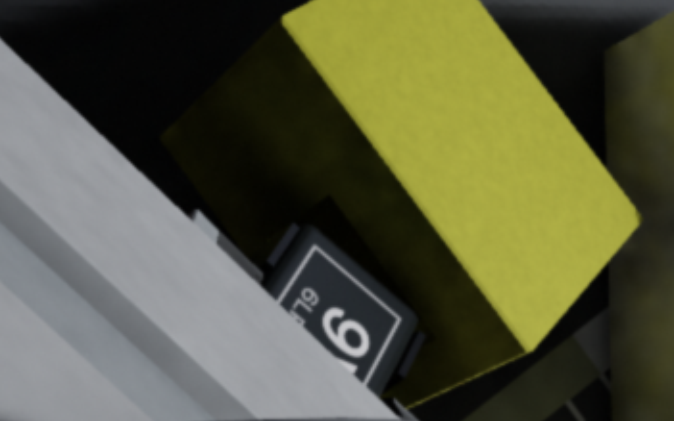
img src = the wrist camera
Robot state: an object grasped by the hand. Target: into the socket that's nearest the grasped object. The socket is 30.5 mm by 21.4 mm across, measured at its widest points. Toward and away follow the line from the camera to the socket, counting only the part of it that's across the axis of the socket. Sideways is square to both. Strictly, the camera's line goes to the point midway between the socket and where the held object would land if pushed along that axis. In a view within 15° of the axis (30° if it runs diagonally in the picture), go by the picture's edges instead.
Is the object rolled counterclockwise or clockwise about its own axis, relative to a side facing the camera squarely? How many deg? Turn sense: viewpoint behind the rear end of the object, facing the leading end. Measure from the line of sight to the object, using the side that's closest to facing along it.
Clockwise, 13°
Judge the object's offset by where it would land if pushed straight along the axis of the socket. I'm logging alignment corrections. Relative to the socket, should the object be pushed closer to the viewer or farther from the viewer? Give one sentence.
It should be pushed farther from the viewer.
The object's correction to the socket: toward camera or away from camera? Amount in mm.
Away from camera, 3 mm.
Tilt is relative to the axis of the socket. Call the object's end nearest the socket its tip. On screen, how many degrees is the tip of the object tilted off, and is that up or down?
13°, up
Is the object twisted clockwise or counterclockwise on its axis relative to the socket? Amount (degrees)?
Counterclockwise, 5°
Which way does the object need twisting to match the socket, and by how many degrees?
Clockwise, 5°
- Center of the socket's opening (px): x=345, y=289
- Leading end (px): x=337, y=288
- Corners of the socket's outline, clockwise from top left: x=261, y=244, x=329, y=194, x=436, y=338, x=360, y=378
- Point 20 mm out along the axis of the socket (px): x=279, y=346
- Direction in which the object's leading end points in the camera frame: [0.44, -0.58, 0.69]
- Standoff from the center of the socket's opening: 4 mm
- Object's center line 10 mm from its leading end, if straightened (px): x=304, y=316
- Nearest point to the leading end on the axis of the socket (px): x=332, y=300
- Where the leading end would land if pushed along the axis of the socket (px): x=350, y=277
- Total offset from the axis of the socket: 3 mm
